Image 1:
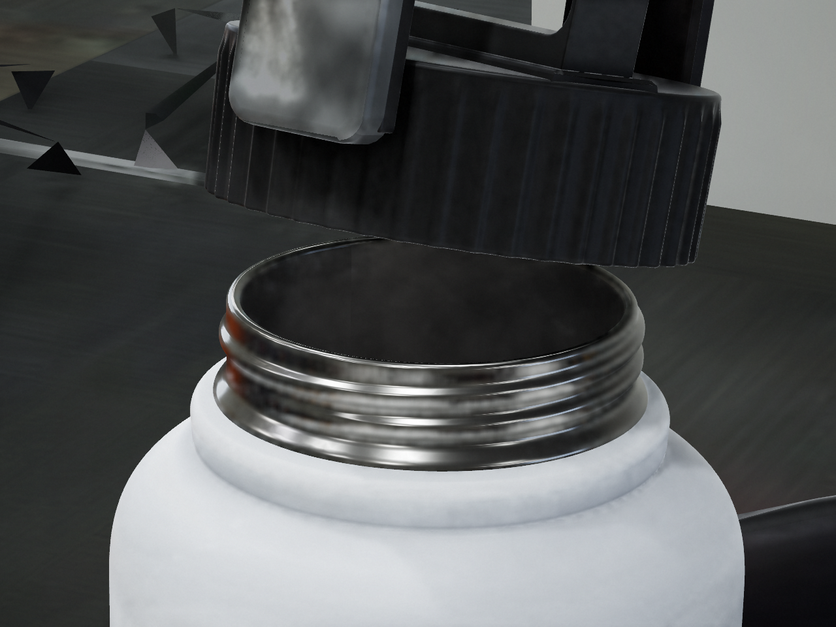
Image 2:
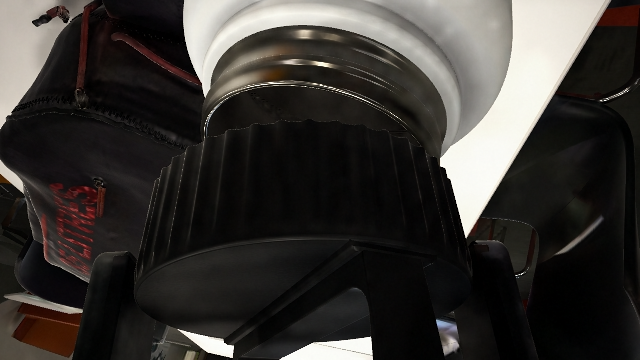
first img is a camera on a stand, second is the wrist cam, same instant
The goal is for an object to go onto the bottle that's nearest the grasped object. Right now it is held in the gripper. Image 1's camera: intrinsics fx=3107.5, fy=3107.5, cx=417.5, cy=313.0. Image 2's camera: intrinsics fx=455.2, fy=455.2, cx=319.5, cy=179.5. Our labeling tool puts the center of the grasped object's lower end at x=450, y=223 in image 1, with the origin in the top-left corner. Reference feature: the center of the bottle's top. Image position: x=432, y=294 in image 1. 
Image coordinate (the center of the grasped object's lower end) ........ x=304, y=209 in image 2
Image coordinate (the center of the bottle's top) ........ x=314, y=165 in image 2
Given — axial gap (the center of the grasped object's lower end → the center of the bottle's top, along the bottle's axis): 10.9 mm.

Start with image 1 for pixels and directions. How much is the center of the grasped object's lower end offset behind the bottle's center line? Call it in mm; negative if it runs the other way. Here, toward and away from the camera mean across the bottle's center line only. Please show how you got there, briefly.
Image 1: leading end at x=450, y=223, bottle at x=432, y=294
Image 2: leading end at x=304, y=209, bottle at x=314, y=165
Let g be the gap along the axis, d the offset away from image 1's camera, and s the offset to the right in image 1
s ≈ 2.2 mm
In image 1 it looks 9.8 mm out along the axis: 0.95 g + 0.33 d = 9.8
In image 2 it looks 0.3 mm across the axis (right is positive): 0.74 d + 0.67 s = 0.3
Solving: g = 10.9 mm, d = -1.6 mm
Answer: -1.6

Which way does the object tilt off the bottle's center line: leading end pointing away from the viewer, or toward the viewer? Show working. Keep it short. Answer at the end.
If it were straight, the object would be seen about 72° from end-on
It's seen about 84° from end-on
Its back end leans 84 - 72 = 12° away from the viewer, so its leading end points toward the viewer
Answer: toward

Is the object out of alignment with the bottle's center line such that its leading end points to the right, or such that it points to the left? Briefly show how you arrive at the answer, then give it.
Leading end at x=450, y=223
20 mm back along its center line: x=471, y=80
If it were straight, that would be at x=454, y=83
The difference has a component of 18.0 px to the right
At about 7.34 px/mm, that's 18.0 / 7.34 = 2.5 mm
Its back end leans asin(2.5 / 20) = 7° that way, so its leading end points to the left
Answer: left
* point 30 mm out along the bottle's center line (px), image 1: x=437, y=86
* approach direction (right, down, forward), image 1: [-0.02, 0.94, 0.33]
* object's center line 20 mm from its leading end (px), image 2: x=306, y=292
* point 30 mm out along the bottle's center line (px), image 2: x=284, y=282
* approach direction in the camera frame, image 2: [0.20, -0.84, 0.51]
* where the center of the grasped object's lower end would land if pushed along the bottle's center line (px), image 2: x=313, y=171
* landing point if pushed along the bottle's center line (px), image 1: x=448, y=298
